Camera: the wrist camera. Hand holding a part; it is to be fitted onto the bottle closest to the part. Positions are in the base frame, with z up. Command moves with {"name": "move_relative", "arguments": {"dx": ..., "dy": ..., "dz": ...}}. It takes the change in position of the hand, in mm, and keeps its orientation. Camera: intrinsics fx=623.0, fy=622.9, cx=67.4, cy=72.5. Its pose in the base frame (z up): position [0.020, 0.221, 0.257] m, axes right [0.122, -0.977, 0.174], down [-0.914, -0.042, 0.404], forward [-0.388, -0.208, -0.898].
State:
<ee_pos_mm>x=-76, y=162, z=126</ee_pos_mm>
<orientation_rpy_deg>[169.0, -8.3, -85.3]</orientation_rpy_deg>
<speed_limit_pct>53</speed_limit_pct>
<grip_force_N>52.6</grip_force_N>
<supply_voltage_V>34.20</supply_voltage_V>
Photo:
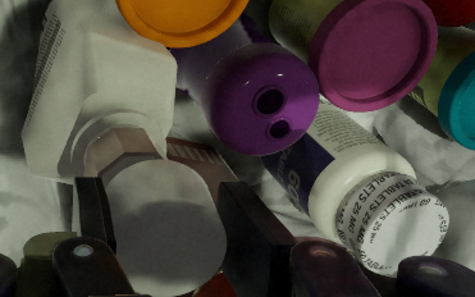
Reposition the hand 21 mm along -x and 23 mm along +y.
{"name": "move_relative", "arguments": {"dx": -21, "dy": 23, "dz": 0}}

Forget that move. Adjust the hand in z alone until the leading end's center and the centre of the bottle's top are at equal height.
{"name": "move_relative", "arguments": {"dx": 0, "dy": 0, "dz": -11}}
